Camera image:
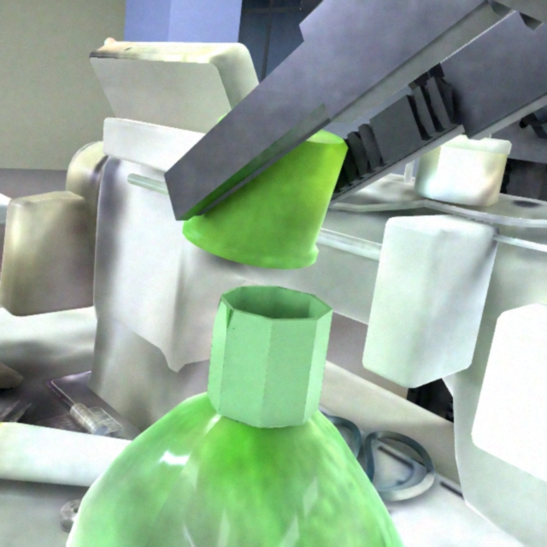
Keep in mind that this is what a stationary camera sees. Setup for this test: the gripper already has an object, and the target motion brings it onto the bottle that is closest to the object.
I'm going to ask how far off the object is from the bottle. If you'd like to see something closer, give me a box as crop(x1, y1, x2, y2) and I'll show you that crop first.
crop(60, 70, 390, 400)
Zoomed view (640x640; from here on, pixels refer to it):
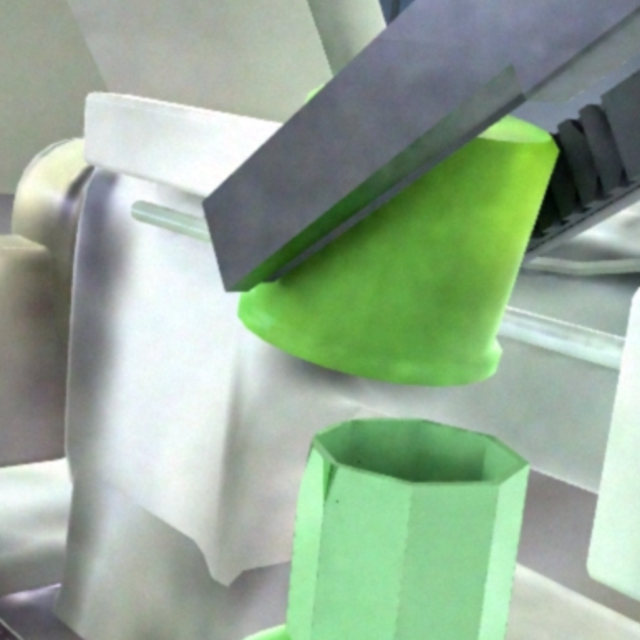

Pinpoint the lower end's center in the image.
(367, 340)

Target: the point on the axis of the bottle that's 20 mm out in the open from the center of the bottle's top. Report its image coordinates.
(435, 304)

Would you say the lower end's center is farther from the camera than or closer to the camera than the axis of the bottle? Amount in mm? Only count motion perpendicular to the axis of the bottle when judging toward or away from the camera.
farther, 9 mm

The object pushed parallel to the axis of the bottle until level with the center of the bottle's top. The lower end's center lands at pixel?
(358, 423)

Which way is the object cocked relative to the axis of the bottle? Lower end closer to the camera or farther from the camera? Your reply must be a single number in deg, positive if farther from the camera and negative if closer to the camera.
6

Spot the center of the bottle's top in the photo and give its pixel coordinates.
(416, 448)

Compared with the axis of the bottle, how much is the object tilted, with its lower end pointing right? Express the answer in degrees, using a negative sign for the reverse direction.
-6

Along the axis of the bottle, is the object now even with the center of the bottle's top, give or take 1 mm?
no

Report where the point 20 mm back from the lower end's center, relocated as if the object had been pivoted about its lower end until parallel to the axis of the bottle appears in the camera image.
(384, 197)

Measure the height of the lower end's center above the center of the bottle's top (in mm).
12 mm

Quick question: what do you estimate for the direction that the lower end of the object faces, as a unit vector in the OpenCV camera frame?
[-0.22, 0.91, 0.36]

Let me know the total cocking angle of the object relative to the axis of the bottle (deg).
9 deg
